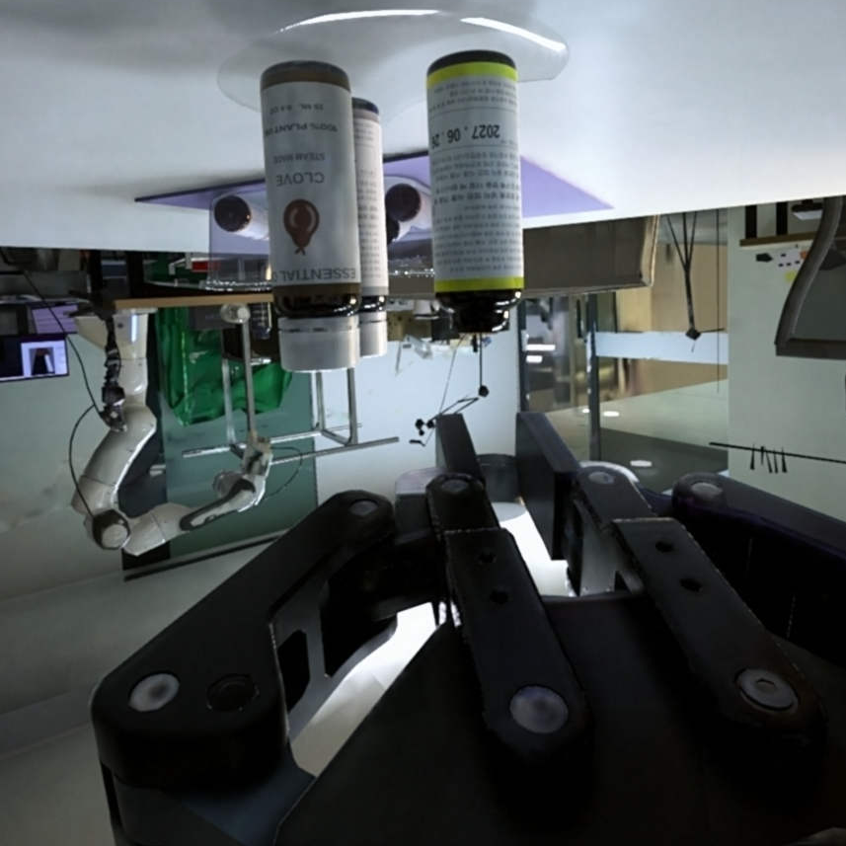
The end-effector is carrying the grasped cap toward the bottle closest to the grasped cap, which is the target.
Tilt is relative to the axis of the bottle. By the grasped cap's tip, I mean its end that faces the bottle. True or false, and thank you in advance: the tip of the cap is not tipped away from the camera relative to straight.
False
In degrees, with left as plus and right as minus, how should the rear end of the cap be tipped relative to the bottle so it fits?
+4.2°
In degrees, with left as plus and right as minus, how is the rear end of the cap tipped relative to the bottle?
-4.2°
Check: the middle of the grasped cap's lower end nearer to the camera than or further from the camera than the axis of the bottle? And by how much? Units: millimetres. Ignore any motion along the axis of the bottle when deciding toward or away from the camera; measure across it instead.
Hard to tell from this view: somewhere between 5.0 mm nearer and 12.0 mm further. I'd look again from closer, or from another side.
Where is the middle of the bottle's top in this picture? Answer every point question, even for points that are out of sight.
(480, 331)
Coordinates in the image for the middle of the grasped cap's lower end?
(484, 466)
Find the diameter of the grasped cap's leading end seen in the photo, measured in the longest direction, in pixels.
75
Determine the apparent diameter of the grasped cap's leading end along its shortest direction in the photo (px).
25
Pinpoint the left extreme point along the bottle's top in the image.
(450, 332)
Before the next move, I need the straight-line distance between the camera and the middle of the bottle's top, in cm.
16.9 cm
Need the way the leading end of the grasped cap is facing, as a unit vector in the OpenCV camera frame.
[-0.05, -0.86, 0.51]
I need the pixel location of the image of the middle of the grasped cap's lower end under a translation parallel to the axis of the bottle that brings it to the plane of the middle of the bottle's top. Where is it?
(479, 329)
